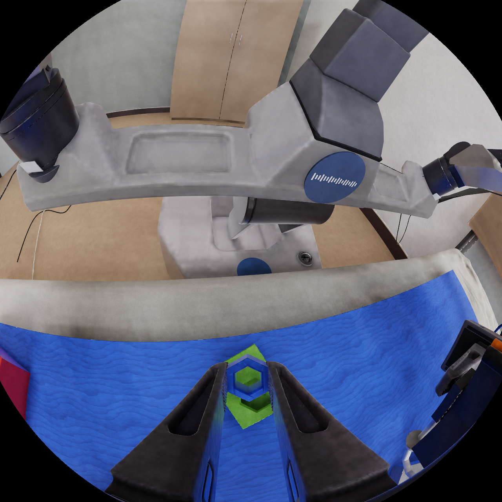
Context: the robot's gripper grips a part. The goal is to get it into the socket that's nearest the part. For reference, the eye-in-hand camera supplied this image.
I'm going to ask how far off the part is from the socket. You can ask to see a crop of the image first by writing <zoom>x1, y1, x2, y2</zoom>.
<zoom>180, 280, 340, 440</zoom>
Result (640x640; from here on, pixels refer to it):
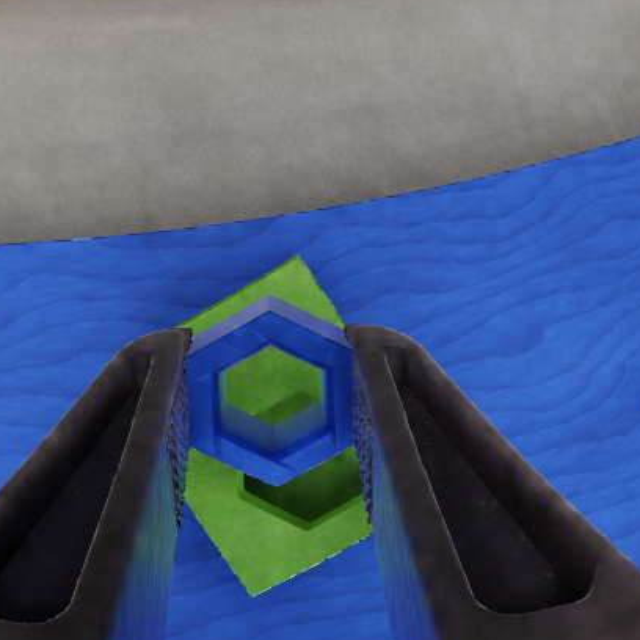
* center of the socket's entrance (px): (303, 461)
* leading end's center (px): (272, 375)
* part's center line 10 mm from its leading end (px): (272, 397)
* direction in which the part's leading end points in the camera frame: [-0.02, 0.35, 0.94]
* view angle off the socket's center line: 9.3°
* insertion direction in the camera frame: [0.10, 0.56, 0.82]
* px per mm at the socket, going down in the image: 5.6
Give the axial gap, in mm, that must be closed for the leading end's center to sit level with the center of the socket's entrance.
Unclear from nearly end-on: about 16 to 31 mm. A look from the side would help.
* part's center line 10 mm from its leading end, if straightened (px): (263, 378)
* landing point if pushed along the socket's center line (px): (291, 370)
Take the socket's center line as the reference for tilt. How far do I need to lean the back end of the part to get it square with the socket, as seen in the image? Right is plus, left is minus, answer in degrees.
-6.5°
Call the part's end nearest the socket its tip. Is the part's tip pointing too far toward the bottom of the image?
No
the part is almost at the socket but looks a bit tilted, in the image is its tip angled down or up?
its tip is angled up.
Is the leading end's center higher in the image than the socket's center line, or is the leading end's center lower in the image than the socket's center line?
higher
